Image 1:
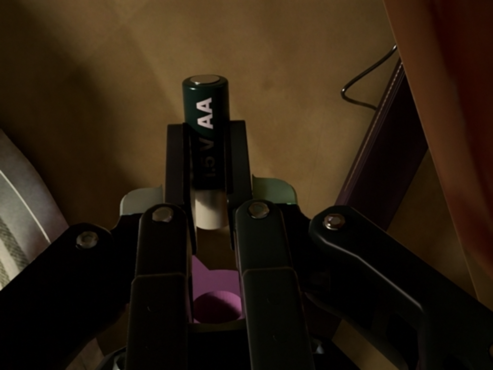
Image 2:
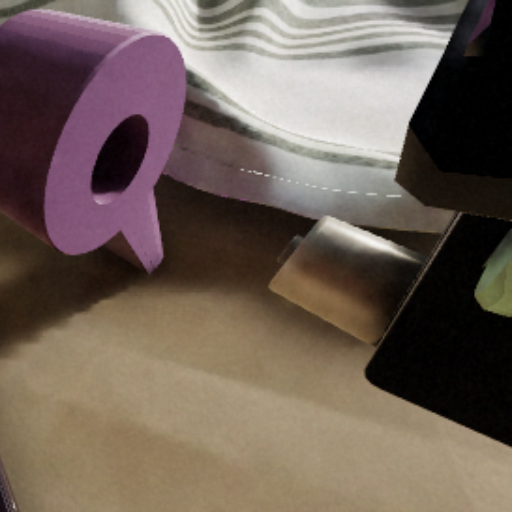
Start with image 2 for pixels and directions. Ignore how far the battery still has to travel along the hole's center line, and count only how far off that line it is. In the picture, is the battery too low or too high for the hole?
It's too low in the picture.
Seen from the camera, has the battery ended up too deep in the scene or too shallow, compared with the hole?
Too deep
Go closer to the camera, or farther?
Closer.
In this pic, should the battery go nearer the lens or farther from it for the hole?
Nearer
